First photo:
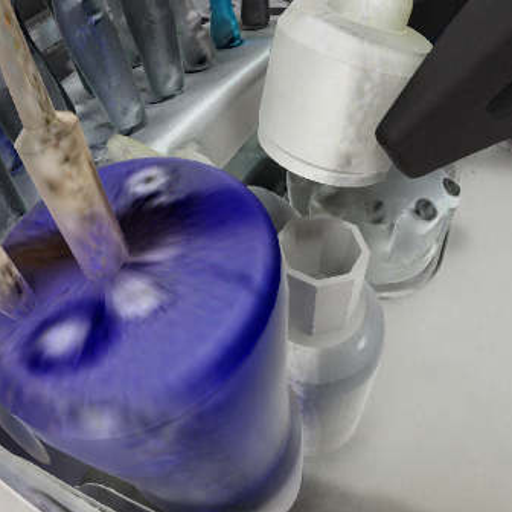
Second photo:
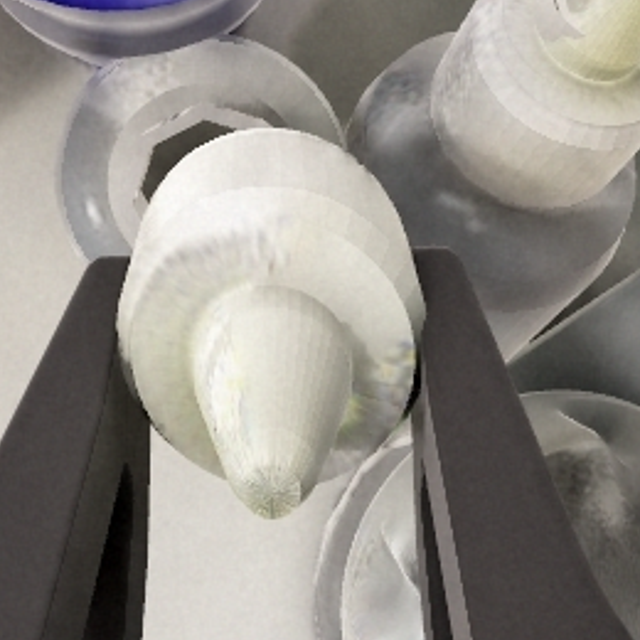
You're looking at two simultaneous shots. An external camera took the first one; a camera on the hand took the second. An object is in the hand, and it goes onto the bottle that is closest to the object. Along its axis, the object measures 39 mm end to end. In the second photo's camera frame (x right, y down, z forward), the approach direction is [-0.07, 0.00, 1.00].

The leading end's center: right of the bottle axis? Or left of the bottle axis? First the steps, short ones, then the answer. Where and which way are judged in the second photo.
Leading end at (272, 256), bottle at (210, 197)
Gap along the axis ≈ 19.3 mm
Pushed straight on, it lands at (262, 231)
Its miss has a component of 52.4 px right
Scale that way ≈ 10.22 px/mm
Offset = 52.4 / 10.22 = 5.1 mm
Answer: right
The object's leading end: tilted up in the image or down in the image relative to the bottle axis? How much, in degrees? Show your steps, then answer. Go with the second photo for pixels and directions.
Leading end at (272, 256)
30 mm back along its center line: (262, 412)
If it were straight, that would be at (295, 317)
The difference has a component of 96.9 px down in the image
At about 15.78 px/mm, that's 96.9 / 15.78 = 6.1 mm
Its rear end leans asin(6.1 / 30) = 12° that way, so its leading end points up in the image
Answer: 12 degrees up
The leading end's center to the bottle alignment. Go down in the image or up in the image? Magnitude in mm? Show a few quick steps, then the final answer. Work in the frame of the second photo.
Leading end at (272, 256), bottle at (210, 197)
Gap along the axis ≈ 19.3 mm
Pushed straight on, it lands at (262, 231)
Its miss has a component of 33.7 px down in the image
Scale that way ≈ 10.21 px/mm
Offset = 33.7 / 10.21 = 3.3 mm
Answer: 3.3 mm up
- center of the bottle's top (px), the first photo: (321, 247)
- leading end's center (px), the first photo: (326, 142)
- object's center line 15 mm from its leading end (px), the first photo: (354, 61)
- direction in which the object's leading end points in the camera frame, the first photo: [-0.19, 0.45, 0.87]
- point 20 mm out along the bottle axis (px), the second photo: (211, 218)
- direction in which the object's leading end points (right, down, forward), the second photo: [0.00, -0.20, 0.98]
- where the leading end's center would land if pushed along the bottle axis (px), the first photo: (319, 223)
